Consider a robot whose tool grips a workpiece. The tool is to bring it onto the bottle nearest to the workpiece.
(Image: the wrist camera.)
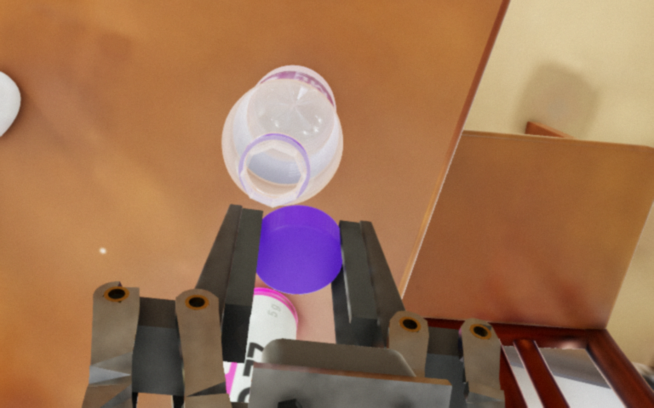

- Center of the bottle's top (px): (272, 176)
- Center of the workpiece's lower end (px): (298, 241)
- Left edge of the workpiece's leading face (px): (253, 235)
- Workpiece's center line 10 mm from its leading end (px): (297, 258)
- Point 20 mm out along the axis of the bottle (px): (268, 190)
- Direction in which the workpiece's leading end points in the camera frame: [-0.03, -0.54, 0.84]
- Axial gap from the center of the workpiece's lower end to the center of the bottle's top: 34.2 mm

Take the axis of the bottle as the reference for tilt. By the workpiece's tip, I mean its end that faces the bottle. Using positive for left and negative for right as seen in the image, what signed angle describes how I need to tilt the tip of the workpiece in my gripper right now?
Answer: -4°

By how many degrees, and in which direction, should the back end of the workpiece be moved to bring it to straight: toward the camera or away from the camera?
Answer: 15°, toward the camera

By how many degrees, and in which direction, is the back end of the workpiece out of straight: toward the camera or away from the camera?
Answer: 15°, away from the camera

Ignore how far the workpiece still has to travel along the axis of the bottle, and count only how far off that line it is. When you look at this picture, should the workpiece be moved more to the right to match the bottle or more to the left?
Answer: left

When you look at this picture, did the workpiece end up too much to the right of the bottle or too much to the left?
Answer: right

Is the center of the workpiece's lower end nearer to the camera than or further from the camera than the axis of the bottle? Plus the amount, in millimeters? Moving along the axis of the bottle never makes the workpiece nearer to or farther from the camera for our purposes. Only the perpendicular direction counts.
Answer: Further, 13.3 mm
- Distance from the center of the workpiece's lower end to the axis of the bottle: 19.5 mm
